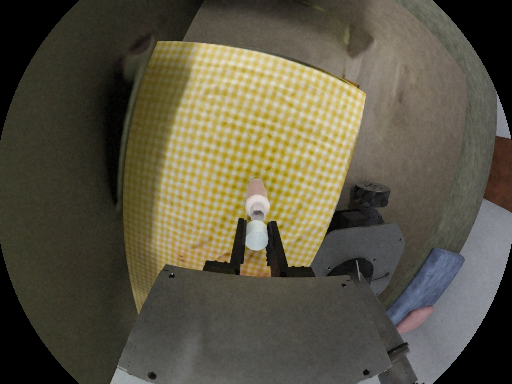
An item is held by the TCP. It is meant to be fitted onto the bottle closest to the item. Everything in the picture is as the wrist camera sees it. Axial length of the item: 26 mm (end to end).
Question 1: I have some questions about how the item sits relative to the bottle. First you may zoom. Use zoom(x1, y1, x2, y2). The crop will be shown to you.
zoom(200, 190, 300, 290)
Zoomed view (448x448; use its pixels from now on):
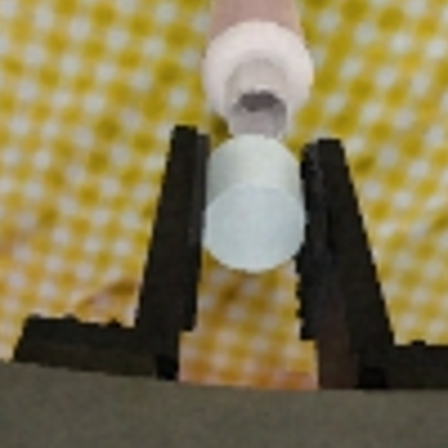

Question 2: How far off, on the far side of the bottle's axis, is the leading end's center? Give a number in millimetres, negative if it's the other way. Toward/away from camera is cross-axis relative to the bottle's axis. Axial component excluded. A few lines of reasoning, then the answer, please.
Leading end at (251, 177), bottle at (259, 116)
Gap along the axis ≈ 28.2 mm
Pushed straight on, it lands at (250, 130)
Its miss has a component of 14.2 px to the far side
Scale that way ≈ 3.02 px/mm
Offset = 14.2 / 3.02 = 4.7 mm
Answer: 4.7

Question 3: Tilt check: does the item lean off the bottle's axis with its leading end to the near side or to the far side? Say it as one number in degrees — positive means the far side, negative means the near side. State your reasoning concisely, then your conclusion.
If it were straight, the item would be seen about 29° from end-on
It's seen about 30° from end-on
Its rear end leans 30 - 29 = 1° to the far side, so its leading end points to the near side
Answer: -1
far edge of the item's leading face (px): (252, 217)
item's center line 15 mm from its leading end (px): (252, 206)
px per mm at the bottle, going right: 3.4
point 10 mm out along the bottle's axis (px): (260, 131)
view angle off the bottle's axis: 25°
